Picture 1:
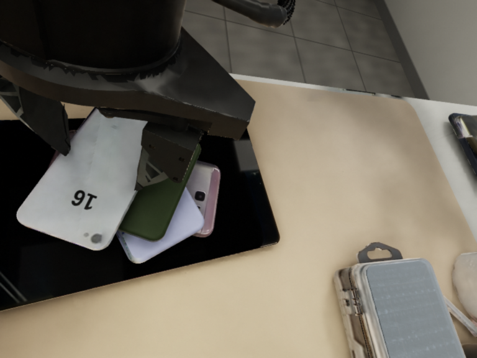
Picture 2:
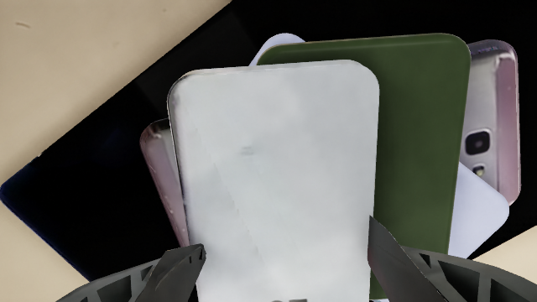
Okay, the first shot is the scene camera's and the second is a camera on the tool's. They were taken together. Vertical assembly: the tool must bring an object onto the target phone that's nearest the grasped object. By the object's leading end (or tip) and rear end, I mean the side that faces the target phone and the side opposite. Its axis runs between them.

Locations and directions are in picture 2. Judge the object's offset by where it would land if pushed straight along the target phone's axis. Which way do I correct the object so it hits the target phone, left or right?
right
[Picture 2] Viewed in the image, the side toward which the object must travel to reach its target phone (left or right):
Right
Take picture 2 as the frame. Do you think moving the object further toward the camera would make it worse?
No
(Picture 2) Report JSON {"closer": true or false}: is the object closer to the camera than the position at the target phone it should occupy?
{"closer": false}
